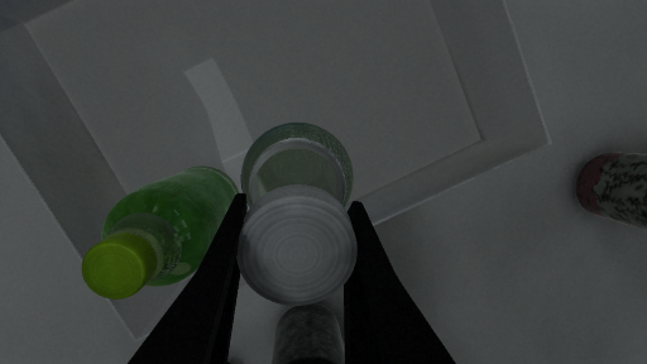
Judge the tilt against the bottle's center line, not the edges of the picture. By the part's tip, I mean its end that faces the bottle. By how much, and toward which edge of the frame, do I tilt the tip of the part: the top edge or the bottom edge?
7° toward the bottom edge
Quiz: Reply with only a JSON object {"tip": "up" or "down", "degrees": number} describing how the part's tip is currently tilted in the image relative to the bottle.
{"tip": "up", "degrees": 7}
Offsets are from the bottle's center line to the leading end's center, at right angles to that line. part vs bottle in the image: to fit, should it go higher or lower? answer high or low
high
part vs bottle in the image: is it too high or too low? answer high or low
low
